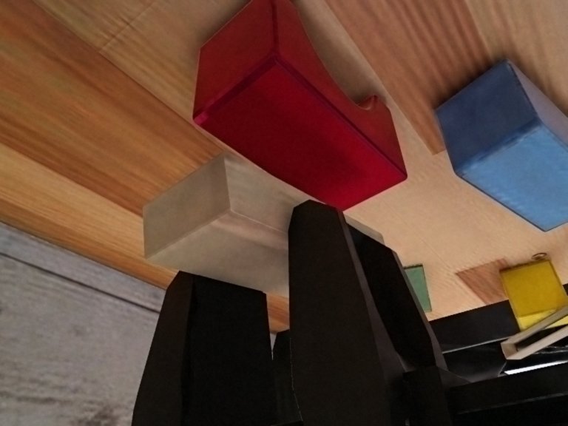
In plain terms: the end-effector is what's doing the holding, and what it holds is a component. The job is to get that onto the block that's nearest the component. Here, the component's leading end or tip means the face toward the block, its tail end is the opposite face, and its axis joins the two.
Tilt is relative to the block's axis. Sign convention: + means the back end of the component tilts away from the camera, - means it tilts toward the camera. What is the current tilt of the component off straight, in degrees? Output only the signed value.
+7
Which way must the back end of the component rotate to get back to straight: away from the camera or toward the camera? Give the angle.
Toward the camera, 7°
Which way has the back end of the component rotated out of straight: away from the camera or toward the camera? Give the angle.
Away from the camera, 7°
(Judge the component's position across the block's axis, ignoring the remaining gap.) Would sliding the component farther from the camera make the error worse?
No
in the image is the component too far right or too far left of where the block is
too far left
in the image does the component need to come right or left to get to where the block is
right
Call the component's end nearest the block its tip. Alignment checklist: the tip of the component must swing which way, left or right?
right
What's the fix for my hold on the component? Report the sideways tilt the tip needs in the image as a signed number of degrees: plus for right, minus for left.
4°
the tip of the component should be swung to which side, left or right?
right
